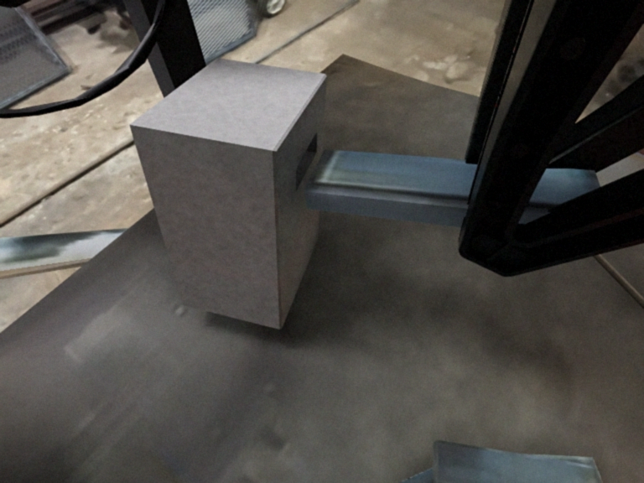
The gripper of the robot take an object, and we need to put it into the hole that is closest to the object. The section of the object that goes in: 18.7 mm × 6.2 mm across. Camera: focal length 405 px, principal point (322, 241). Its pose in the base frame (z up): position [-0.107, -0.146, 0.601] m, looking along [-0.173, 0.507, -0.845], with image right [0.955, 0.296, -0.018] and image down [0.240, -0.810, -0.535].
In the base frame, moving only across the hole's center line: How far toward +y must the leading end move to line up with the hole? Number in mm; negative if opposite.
4.8

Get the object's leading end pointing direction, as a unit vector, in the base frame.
[-0.99, -0.05, -0.13]

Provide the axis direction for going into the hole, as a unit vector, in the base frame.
[-1.00, -0.04, 0.00]

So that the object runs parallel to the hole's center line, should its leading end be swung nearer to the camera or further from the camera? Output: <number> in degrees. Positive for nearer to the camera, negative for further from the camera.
6

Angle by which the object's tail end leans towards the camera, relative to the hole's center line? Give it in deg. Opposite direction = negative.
6

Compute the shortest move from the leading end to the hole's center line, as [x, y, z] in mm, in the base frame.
[-0.2, 4.8, 0.4]

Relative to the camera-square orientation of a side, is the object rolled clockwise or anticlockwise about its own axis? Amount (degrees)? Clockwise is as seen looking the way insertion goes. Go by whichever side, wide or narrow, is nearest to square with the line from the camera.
anticlockwise, 35°

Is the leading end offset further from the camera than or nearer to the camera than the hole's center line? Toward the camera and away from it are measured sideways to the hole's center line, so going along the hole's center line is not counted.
nearer

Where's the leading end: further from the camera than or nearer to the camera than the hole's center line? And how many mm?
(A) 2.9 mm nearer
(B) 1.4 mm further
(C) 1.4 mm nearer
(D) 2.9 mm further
A

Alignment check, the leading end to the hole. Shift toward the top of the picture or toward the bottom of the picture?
up

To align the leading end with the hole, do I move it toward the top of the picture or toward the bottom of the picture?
up
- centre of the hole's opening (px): (307, 159)
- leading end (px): (316, 176)
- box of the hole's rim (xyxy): [296, 130, 317, 191]
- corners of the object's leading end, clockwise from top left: (325, 147), (327, 167), (306, 208), (303, 188)
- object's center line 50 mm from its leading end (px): (532, 196)
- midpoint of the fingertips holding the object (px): (490, 222)
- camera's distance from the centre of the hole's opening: 10.8 cm
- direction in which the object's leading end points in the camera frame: [-0.96, -0.13, 0.26]
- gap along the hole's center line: 3.8 mm
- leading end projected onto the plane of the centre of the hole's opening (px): (302, 174)
